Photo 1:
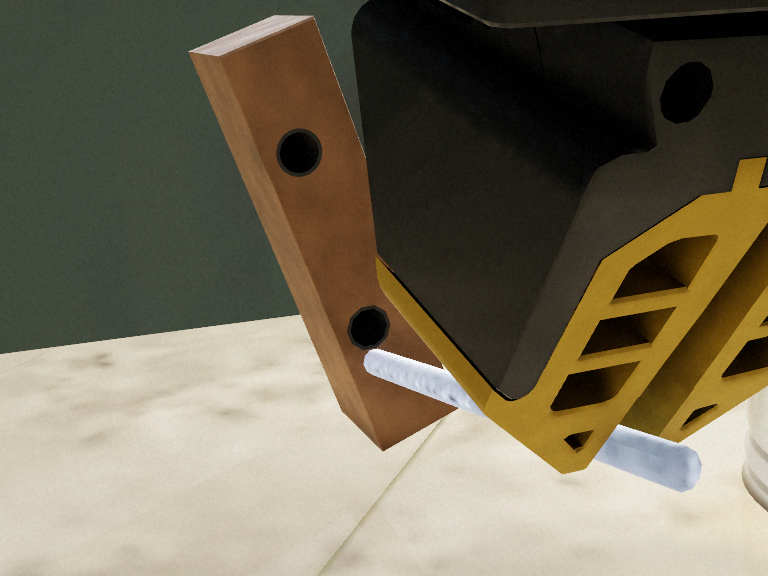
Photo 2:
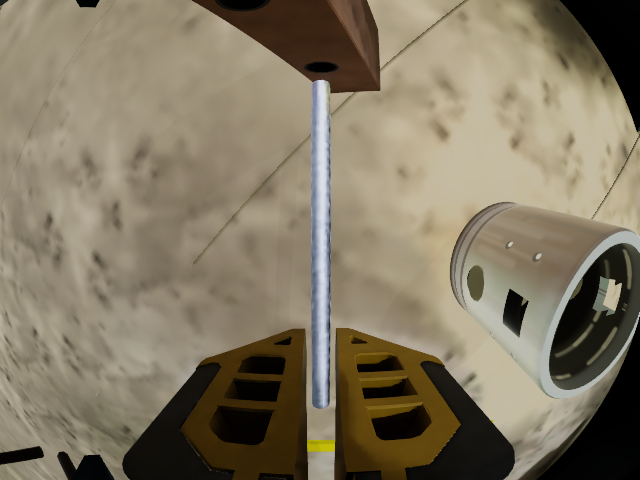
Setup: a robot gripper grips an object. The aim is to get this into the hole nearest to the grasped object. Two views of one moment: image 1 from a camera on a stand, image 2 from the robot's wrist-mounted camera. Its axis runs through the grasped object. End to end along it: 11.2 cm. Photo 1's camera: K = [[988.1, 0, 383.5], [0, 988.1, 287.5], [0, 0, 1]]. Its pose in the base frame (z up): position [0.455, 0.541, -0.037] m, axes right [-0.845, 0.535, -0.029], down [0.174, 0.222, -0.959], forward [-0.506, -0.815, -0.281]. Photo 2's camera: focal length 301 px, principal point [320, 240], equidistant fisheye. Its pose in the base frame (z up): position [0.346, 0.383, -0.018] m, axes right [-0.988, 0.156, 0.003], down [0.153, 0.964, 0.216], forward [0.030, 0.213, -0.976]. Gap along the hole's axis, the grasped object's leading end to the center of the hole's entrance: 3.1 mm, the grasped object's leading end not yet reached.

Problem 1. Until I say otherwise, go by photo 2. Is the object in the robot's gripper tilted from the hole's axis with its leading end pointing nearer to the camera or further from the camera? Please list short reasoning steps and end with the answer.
If it were straight, the object would be seen about 73° from end-on
It's seen about 62° from end-on
Its rear end leans 73 - 62 = 11° nearer to the camera, so its leading end points further from the camera
Answer: Further
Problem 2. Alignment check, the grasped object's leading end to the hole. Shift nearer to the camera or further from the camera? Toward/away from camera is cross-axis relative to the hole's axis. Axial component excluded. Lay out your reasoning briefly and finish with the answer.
Photo 2: leading end at [320, 83], hole at [321, 67]
Photo 1: leading end at [374, 361], hole at [368, 327]
Let g be the gap along the axis, d the offset away from photo 2's camera, and s the offset to the right in photo 2
s ≈ -0.2 mm
In photo 2 it looks 5.6 mm out along the axis: 0.94 g + 0.35 d = 5.6
In photo 1 it looks 5.7 mm across the axis (down is positive): 0.74 d - 0.67 s = 5.7
Solving: g = 3.2 mm, d = 7.5 mm
Answer: Nearer
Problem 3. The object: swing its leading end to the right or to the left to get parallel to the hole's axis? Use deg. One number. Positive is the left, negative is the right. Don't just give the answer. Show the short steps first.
Leading end at [320, 83]
50 mm back along its center line: [321, 230]
If it were straight, that would be at [321, 227]
The difference has a component of 0.1 px to the right
At about 3.05 px/mm, that's 0.1 / 3.05 = 0.0 mm
Its rear end leans asin(0.0 / 50) = 0° that way
Answer: 0
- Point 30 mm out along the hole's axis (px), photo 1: [423, 367]
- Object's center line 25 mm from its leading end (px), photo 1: [418, 376]
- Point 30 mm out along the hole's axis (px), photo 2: [321, 158]
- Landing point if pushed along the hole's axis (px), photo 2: [320, 74]
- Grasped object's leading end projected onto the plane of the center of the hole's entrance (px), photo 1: [369, 357]
